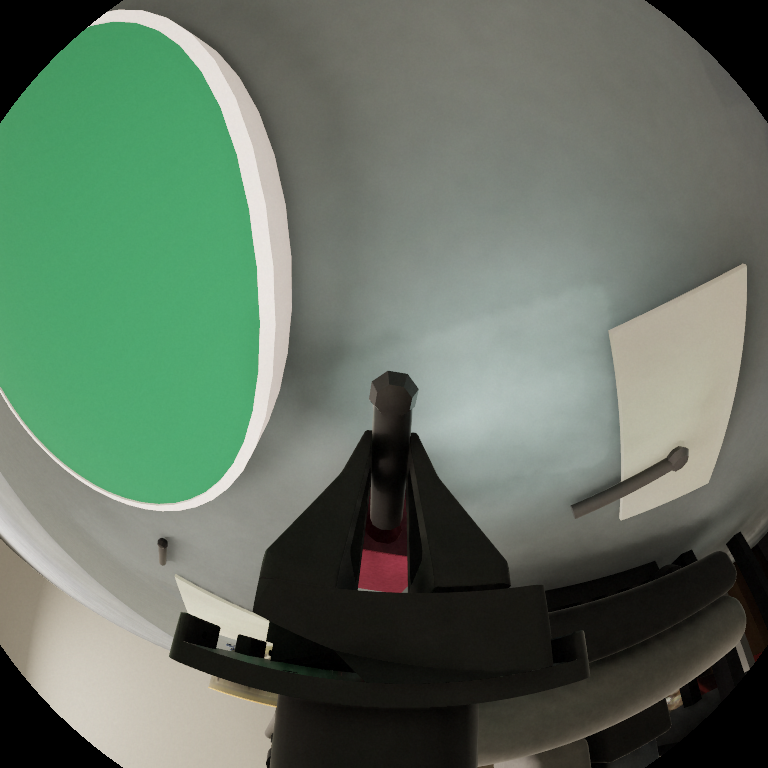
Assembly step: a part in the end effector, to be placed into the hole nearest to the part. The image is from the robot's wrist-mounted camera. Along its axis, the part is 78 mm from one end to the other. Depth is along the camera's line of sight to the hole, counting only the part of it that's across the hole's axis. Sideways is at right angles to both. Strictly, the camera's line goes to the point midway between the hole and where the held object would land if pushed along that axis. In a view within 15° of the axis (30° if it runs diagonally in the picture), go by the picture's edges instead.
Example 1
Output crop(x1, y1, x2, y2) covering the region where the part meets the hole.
crop(320, 380, 500, 560)
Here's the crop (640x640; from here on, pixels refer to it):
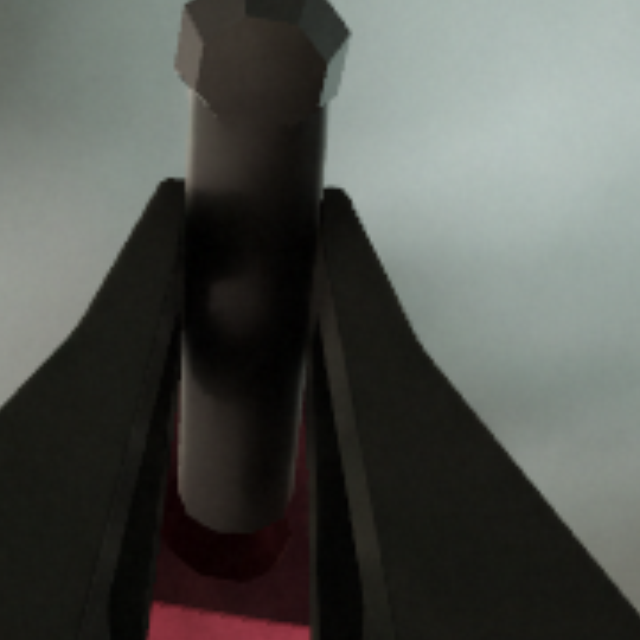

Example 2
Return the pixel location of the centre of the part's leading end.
(235, 493)

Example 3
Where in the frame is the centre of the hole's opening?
(224, 523)

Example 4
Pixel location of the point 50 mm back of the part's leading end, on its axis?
(257, 192)

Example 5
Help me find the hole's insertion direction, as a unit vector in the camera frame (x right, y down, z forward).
[-0.29, 0.82, 0.50]

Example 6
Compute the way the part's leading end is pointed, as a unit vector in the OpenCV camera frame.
[-0.05, 0.93, 0.37]

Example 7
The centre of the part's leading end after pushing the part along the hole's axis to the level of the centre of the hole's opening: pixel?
(218, 524)

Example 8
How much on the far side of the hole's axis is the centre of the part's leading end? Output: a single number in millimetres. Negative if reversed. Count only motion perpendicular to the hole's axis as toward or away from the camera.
-0.7

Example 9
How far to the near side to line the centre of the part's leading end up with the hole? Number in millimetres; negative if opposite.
-0.7

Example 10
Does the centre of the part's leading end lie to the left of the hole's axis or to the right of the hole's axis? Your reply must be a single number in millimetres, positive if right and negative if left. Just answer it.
-0.6

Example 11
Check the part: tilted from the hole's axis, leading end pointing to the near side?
Yes

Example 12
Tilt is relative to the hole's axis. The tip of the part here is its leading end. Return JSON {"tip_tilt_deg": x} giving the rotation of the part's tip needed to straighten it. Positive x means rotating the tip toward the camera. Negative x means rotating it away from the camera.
{"tip_tilt_deg": -3}

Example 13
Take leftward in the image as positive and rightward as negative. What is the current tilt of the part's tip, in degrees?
-16°

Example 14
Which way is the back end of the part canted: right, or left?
It's canted left.
